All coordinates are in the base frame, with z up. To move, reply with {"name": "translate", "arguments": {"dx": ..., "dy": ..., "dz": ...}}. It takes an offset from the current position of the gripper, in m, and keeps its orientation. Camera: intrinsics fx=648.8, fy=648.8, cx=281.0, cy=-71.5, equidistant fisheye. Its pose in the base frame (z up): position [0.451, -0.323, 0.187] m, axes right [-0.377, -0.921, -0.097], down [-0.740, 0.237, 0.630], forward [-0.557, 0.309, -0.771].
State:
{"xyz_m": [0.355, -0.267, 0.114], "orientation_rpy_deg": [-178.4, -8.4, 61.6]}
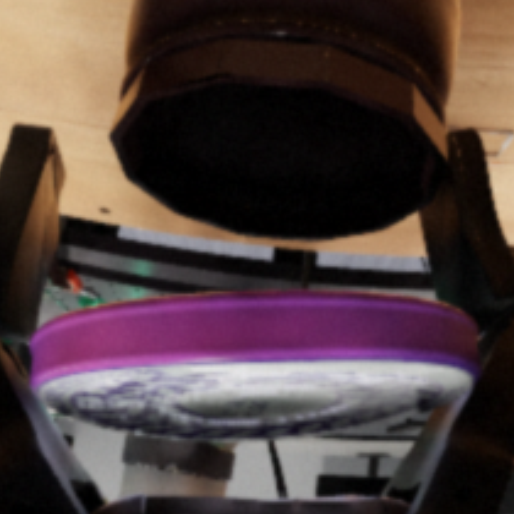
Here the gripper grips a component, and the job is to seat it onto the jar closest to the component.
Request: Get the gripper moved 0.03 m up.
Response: {"name": "translate", "arguments": {"dx": 0.000, "dy": 0.000, "dz": 0.030}}
